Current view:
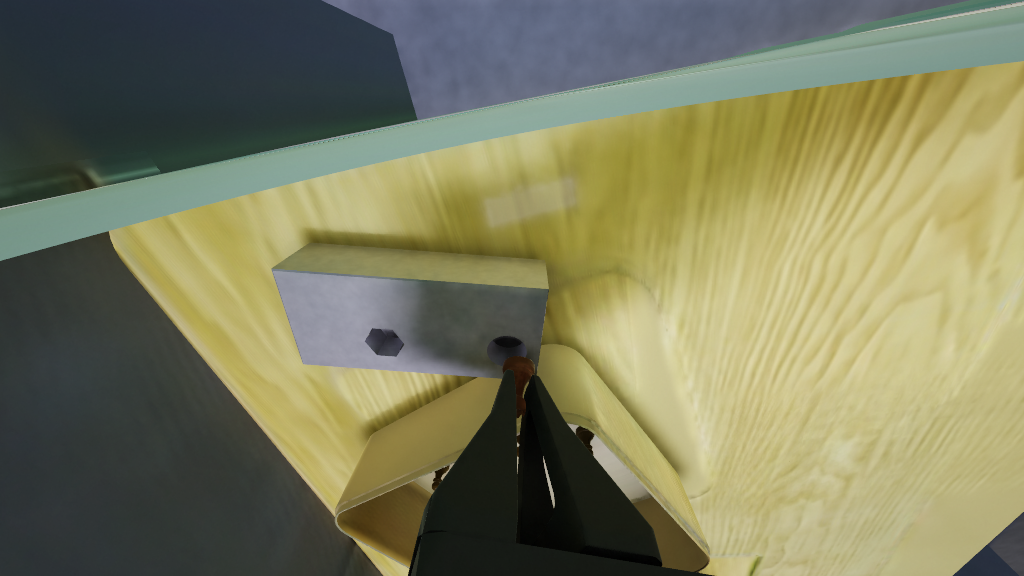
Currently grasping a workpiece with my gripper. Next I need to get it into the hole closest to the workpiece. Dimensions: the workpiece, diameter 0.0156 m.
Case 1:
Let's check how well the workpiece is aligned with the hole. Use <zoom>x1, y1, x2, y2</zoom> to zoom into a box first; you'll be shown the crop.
<zoom>450, 290, 570, 410</zoom>
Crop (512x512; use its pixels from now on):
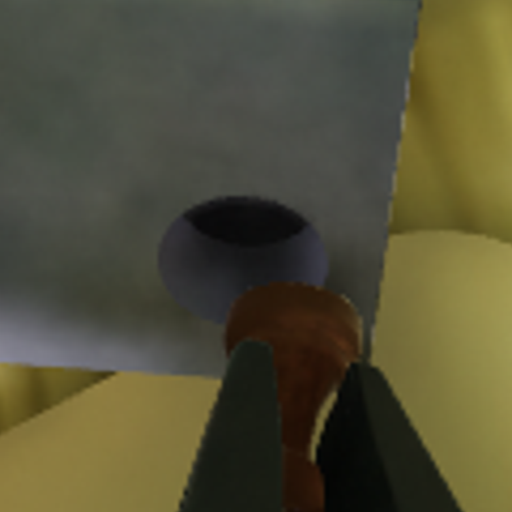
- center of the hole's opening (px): (242, 263)
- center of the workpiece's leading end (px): (293, 321)
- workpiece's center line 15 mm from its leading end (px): (284, 440)
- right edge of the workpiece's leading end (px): (362, 327)
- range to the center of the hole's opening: 16.6 cm
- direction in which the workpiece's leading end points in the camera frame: [0.09, -0.67, 0.74]
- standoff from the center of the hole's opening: 5 mm
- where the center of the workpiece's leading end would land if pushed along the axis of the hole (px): (294, 291)
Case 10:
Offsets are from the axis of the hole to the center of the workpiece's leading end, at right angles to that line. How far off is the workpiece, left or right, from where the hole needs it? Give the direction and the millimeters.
6 mm right
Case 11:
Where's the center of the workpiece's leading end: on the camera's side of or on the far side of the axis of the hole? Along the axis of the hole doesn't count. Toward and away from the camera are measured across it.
far side
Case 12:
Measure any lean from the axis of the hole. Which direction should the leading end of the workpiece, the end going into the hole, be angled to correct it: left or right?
left
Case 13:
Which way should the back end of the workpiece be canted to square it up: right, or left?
It should be canted right.
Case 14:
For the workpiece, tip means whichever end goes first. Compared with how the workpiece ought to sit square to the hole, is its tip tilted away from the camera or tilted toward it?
Toward it
